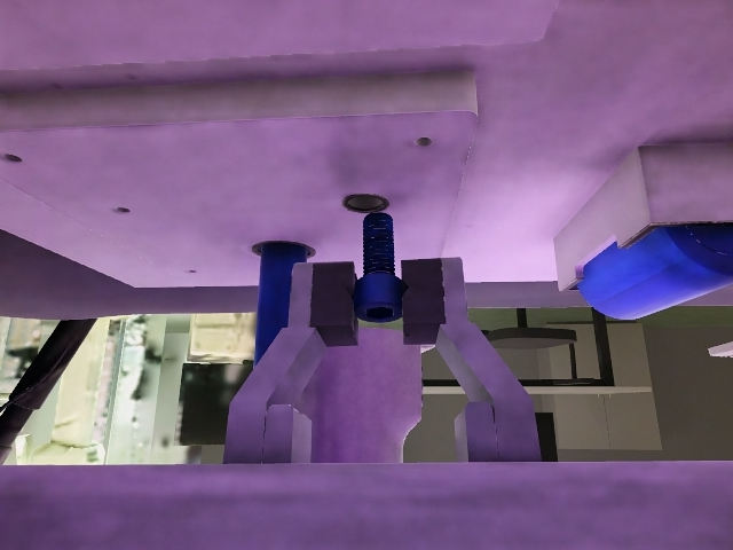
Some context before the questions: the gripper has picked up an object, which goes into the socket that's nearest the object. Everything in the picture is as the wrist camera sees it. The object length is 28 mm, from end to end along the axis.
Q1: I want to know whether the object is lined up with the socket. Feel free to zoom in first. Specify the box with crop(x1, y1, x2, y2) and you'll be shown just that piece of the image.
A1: crop(300, 140, 480, 320)
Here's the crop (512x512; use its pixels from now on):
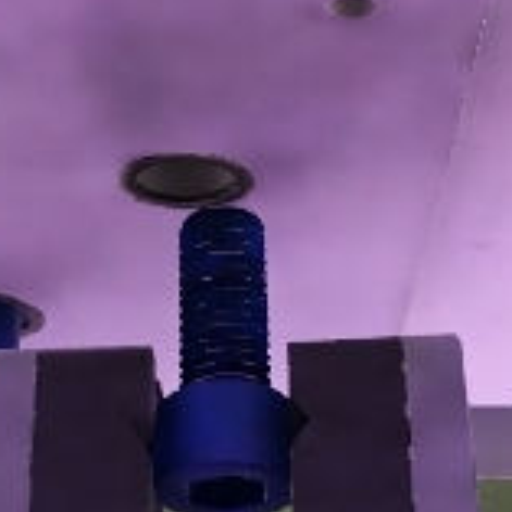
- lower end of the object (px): [221, 227]
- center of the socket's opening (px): [184, 182]
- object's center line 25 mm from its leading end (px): [222, 463]
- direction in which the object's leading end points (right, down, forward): [0.01, -0.87, 0.49]
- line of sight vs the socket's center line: 66°
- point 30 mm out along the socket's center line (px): [183, 495]
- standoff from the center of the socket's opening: 3.6 mm
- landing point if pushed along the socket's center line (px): [221, 192]
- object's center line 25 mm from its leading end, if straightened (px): [222, 485]
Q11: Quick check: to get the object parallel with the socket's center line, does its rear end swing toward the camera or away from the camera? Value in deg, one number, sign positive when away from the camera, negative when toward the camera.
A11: 14
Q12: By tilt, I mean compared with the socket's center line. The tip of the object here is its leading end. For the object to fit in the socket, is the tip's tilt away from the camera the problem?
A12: Yes
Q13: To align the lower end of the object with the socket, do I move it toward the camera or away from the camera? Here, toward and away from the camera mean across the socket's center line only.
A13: toward
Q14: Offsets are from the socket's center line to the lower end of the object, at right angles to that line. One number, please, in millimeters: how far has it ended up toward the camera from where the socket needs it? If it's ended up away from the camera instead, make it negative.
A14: -2.4 mm
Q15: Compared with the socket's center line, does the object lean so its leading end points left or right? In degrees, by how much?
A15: 0°
